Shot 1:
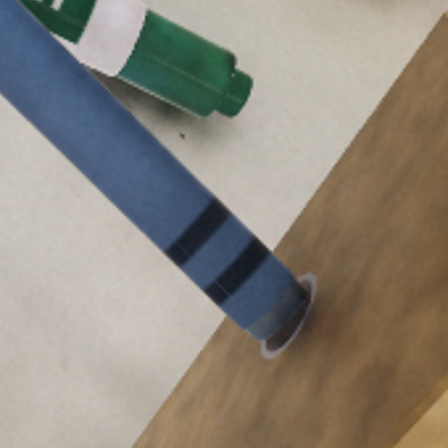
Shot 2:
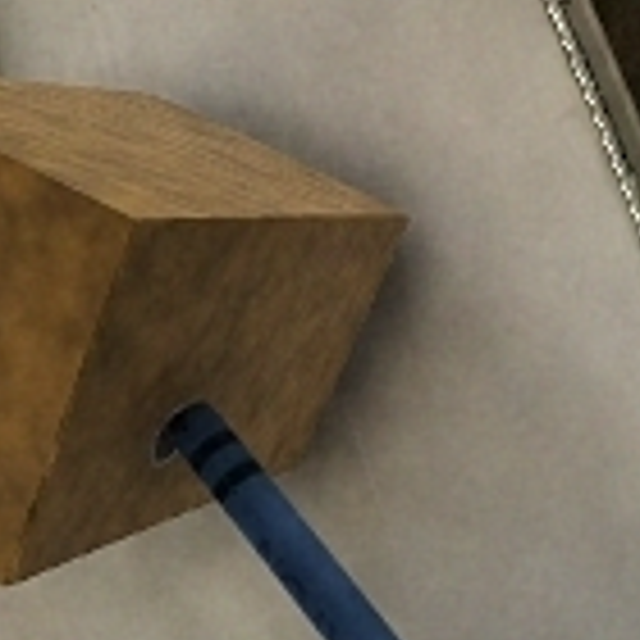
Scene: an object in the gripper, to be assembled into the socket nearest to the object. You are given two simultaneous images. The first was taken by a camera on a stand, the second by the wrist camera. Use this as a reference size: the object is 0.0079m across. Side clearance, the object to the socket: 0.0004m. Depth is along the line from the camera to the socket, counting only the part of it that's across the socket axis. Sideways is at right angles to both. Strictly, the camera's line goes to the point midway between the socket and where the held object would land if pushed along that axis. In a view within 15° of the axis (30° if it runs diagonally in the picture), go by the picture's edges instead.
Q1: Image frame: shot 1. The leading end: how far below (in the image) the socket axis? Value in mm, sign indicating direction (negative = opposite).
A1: 0.4
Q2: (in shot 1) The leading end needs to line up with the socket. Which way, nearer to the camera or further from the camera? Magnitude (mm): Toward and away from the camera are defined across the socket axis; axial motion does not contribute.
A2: Further, 4.2 mm
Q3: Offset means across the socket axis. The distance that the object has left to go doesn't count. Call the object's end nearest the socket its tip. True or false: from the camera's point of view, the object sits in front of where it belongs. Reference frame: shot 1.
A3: True
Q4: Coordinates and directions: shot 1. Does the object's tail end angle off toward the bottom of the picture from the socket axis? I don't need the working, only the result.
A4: No
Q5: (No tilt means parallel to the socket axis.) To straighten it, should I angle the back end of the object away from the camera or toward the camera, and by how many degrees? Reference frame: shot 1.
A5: Toward the camera, 11 degrees
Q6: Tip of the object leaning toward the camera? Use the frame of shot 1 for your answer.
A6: Yes
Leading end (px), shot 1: (284, 318)
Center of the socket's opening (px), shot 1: (288, 316)
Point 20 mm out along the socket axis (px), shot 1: (130, 236)
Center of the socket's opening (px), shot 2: (172, 434)
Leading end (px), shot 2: (187, 417)
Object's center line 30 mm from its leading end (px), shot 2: (312, 577)
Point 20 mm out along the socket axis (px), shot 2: (287, 502)
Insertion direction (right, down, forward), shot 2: [-0.82, -0.52, 0.23]
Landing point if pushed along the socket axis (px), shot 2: (177, 411)
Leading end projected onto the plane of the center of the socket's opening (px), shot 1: (298, 325)
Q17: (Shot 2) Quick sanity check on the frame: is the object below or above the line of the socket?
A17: Above
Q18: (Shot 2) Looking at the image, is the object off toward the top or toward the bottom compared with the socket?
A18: It's off toward the top of the image.
